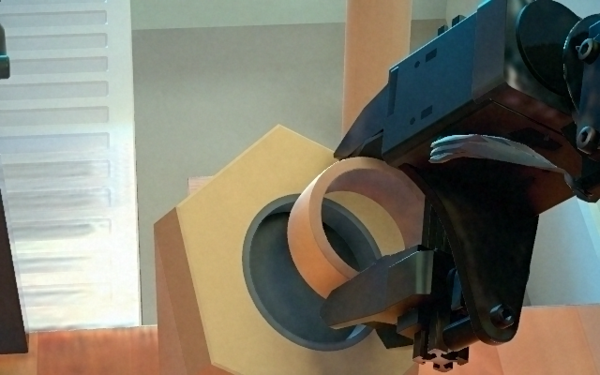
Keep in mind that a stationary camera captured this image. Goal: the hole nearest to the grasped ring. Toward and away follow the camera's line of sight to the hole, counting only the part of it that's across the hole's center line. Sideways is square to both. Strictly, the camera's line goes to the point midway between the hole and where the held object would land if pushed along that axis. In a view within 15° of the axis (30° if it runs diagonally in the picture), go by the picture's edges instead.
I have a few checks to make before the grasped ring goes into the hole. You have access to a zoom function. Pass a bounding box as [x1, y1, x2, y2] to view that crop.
[160, 35, 500, 375]
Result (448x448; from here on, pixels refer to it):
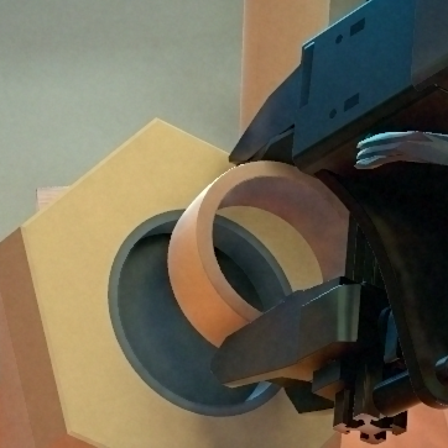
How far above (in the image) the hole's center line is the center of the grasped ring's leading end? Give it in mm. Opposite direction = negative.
0.7
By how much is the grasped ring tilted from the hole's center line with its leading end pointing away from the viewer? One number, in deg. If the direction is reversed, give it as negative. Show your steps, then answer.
Leading end at (254,276)
10 mm back along its center line: (274,257)
If it were straight, that would be at (277,260)
The difference has a component of 1.3 px toward the viewer
At about 3.85 px/mm, that's 1.3 / 3.85 = 0.3 mm
Its tail end leans asin(0.3 / 10) = 2° that way, so its leading end points away from the viewer
Answer: 2
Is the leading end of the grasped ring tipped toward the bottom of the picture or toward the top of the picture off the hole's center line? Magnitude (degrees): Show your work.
Leading end at (254,276)
10 mm back along its center line: (274,257)
If it were straight, that would be at (277,260)
The difference has a component of 4.5 px toward the top of the picture
At about 4.81 px/mm, that's 4.5 / 4.81 = 0.9 mm
Its tail end leans asin(0.9 / 10) = 5° that way, so its leading end points toward the bottom of the picture
Answer: down, 5°
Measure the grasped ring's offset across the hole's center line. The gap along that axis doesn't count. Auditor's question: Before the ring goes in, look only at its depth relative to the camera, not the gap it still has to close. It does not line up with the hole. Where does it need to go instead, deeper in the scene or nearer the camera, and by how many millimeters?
Nearer the camera, 8.8 mm
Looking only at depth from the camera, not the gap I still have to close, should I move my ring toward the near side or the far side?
Toward the near side.
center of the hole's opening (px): (205,311)
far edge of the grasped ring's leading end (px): (318,234)
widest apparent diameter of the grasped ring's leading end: 190 px
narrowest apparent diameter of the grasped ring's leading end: 155 px
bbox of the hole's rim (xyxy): [117, 218, 290, 406]
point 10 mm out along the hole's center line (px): (228,296)
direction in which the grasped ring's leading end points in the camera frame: [-0.40, 0.41, 0.82]
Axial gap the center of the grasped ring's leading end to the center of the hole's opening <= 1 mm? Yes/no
no
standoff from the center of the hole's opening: 9.5 mm
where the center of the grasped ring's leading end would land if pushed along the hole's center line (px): (232,290)
